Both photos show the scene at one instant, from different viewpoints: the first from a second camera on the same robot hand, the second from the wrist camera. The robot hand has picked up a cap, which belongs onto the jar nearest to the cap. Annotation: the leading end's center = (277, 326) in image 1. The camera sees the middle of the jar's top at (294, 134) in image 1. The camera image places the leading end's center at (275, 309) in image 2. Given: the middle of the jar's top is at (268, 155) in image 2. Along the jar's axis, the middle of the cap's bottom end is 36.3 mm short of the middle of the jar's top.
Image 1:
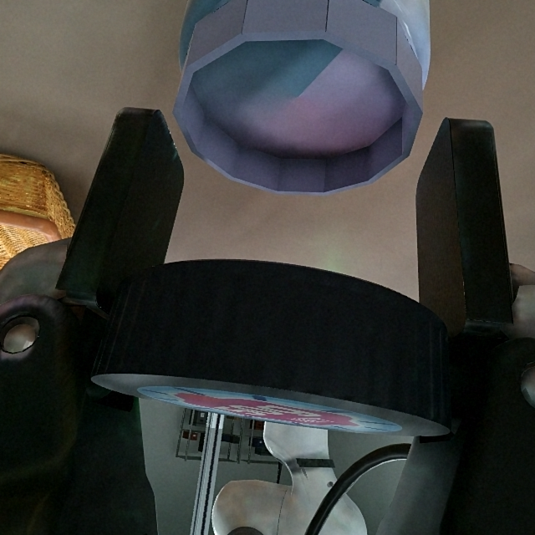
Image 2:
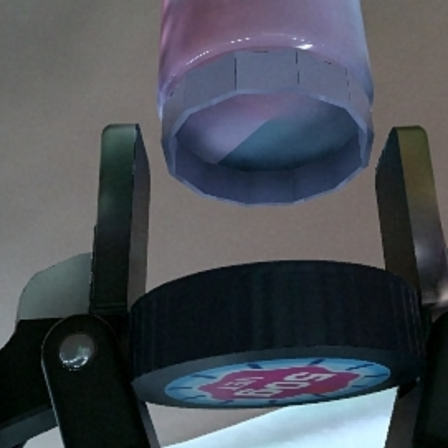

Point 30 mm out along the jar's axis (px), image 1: (277, 284)
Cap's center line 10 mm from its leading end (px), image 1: (269, 387)
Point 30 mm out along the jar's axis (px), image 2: (275, 283)
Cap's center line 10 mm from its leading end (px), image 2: (278, 363)
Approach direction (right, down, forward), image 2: [-0.07, -0.85, 0.52]
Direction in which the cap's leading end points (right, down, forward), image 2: [-0.08, -0.89, 0.45]
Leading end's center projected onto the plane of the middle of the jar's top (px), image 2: (266, 147)
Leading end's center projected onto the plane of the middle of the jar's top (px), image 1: (297, 144)
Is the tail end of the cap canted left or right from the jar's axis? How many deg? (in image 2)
Right, 1°
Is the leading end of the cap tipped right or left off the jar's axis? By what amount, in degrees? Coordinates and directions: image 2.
Left, 1°
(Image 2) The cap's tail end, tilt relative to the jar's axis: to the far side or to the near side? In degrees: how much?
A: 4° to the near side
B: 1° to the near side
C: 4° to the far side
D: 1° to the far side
C
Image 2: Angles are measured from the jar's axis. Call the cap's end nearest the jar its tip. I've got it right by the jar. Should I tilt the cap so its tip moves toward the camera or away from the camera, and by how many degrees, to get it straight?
Tip away from the camera, 4°
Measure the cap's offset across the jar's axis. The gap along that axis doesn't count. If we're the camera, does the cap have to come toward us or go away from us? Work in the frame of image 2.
away from us
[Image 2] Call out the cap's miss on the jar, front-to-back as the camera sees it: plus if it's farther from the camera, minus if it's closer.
-3 mm
